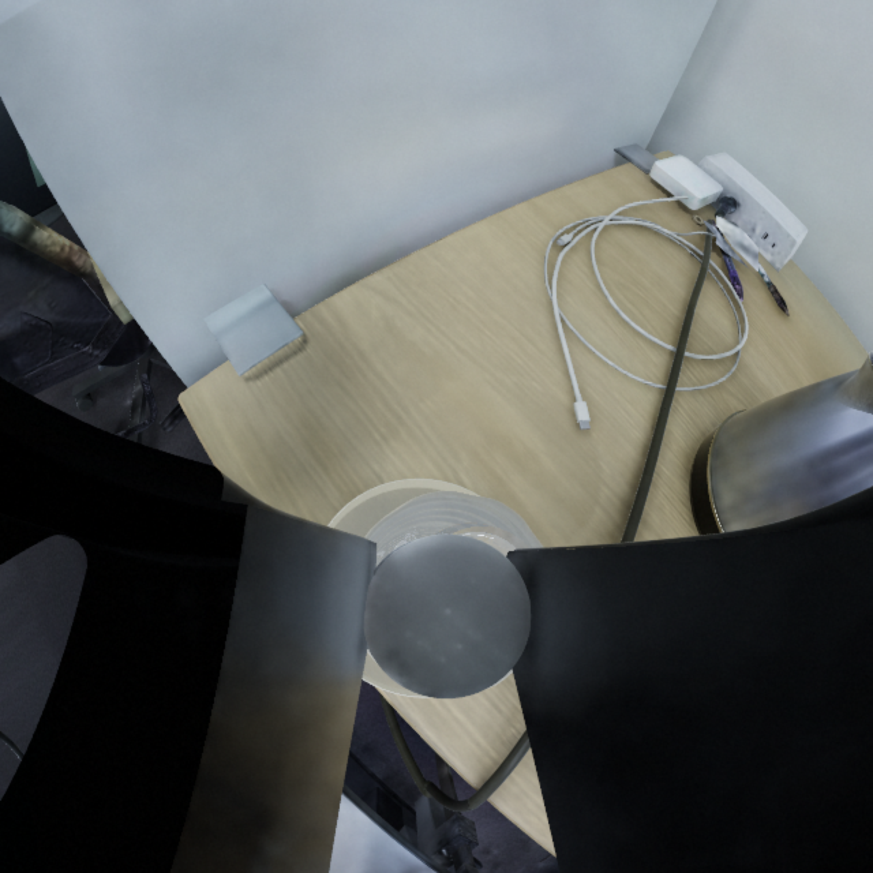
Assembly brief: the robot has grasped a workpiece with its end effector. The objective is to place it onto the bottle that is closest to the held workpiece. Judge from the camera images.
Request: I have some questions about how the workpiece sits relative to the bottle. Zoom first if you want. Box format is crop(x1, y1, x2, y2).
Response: crop(290, 480, 610, 800)
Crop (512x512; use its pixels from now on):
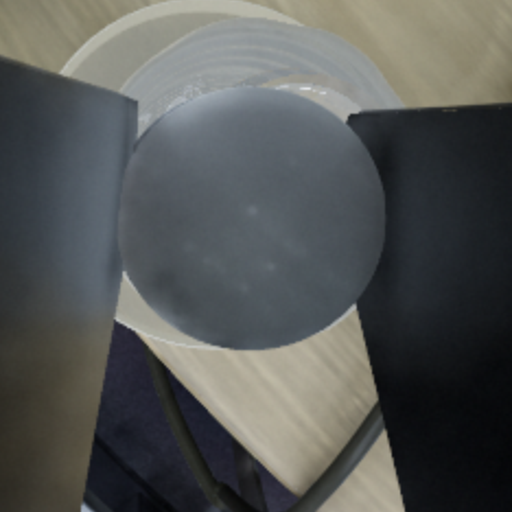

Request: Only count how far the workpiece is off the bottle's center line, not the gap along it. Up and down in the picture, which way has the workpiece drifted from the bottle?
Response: Down

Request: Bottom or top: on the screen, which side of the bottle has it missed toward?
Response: bottom

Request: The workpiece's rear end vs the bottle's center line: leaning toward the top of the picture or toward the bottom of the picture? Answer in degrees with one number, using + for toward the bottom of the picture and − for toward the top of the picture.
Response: 0

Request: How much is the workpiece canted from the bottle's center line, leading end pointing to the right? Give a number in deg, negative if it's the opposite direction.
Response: 0

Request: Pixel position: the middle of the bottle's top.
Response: (310, 170)

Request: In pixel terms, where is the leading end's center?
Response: (242, 215)

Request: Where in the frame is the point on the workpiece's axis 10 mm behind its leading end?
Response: (252, 219)

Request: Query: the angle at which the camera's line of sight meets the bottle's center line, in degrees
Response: 12

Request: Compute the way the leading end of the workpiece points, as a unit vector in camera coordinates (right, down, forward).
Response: [-0.09, 0.36, 0.93]

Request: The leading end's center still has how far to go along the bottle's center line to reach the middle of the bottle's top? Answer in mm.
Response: Unclear when looking along the axis: about 3 to 14 mm. A side view would settle it.

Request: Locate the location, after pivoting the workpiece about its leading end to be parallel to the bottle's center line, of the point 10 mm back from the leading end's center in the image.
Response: (253, 218)

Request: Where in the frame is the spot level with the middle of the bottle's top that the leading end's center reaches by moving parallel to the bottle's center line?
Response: (234, 213)
